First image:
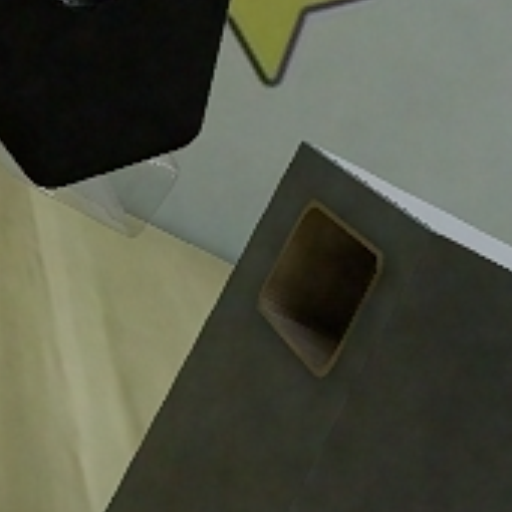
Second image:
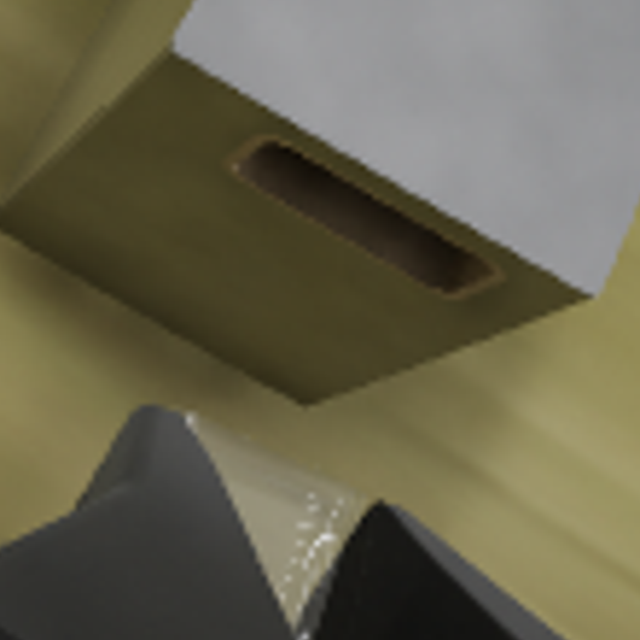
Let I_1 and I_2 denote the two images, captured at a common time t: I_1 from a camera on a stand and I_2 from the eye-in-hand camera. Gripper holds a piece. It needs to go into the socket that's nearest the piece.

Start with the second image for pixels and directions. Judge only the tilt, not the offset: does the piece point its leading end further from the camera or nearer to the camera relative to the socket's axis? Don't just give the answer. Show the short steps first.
If it were straight, the piece would be seen about 77° from end-on
It's seen about 75° from end-on
Its rear end leans 77 - 75 = 2° nearer to the camera, so its leading end points further from the camera
Answer: further
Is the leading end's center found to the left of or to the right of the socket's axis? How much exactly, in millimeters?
0.6 mm right
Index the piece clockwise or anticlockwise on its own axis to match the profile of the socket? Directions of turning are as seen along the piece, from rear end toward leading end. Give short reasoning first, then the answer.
Across its leading end, its midline runs from x=156, y=410 to x=349, y=498
Matched to the socket, that would run from x=151, y=412 to x=355, y=496
So it's rolled about 8° clockwise
Answer: anticlockwise
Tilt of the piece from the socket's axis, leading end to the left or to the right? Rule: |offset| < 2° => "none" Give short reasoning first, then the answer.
Leading end at x=254, y=455
10 mm back along its center line: x=211, y=580
If it were straight, that would be at x=194, y=574
The difference has a component of 18.1 px to the right
At about 13.95 px/mm, that's 18.1 / 13.95 = 1.3 mm
Its rear end leans asin(1.3 / 10) = 7° that way, so its leading end points to the left
Answer: left
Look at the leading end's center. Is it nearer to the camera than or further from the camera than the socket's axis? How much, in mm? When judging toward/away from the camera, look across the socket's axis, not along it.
2.0 mm nearer
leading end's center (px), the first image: x=137, y=170
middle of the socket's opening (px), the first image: x=316, y=282
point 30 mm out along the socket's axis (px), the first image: x=38, y=148
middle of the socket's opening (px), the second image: x=362, y=220
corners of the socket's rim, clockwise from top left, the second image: x=228, y=170, x=273, y=137, x=502, y=270, x=445, y=296
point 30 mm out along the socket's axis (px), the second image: x=191, y=563
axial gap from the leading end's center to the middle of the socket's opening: 21.0 mm
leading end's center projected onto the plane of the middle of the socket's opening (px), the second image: x=372, y=215
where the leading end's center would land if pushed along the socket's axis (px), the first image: x=327, y=263
